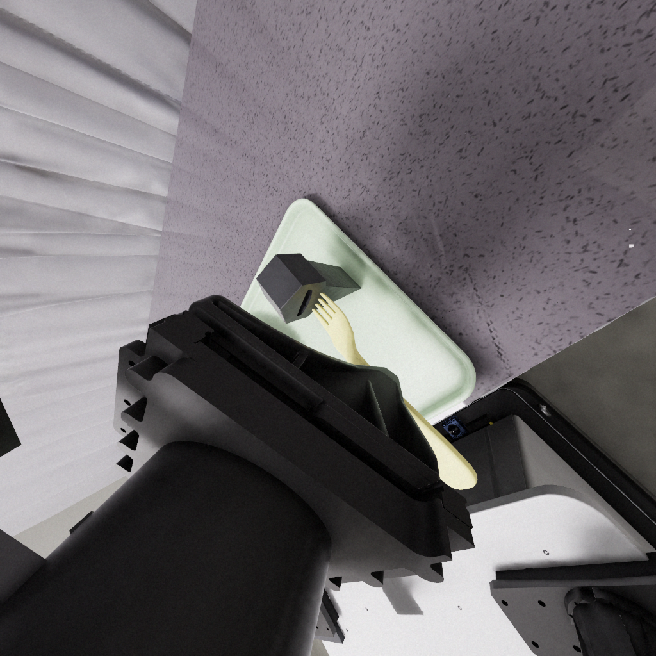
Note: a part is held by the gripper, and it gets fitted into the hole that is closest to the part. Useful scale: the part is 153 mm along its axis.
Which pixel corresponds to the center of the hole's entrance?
(305, 303)

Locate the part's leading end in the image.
(317, 301)

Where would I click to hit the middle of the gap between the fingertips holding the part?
(381, 380)

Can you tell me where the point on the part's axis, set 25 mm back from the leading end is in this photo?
(336, 322)

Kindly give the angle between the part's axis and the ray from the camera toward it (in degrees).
64

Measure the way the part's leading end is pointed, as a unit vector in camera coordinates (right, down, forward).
[-0.62, -0.72, 0.33]

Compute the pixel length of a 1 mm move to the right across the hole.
1.3

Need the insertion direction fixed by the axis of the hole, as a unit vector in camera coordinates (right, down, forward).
[-0.61, -0.72, 0.33]

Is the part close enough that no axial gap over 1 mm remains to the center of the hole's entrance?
Yes

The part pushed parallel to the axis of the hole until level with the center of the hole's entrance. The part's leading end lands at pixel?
(316, 300)

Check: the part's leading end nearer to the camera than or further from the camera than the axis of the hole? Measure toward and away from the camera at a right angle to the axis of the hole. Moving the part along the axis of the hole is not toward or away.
Further

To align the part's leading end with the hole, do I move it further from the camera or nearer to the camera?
Nearer
